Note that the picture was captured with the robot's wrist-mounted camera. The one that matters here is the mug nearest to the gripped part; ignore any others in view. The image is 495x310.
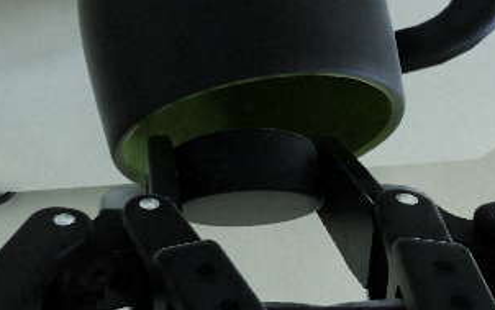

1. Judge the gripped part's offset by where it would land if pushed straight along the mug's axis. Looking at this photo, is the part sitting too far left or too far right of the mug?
It's sitting too far left.
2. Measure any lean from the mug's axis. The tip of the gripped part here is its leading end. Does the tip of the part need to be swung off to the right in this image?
No.
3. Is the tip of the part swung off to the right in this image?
Yes.
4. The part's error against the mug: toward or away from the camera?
Toward
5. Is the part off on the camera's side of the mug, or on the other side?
the camera's side
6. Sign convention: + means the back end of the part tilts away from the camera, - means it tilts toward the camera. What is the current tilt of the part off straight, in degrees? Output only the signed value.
+2
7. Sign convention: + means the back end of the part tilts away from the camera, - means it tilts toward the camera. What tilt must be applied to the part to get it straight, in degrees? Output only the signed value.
-2
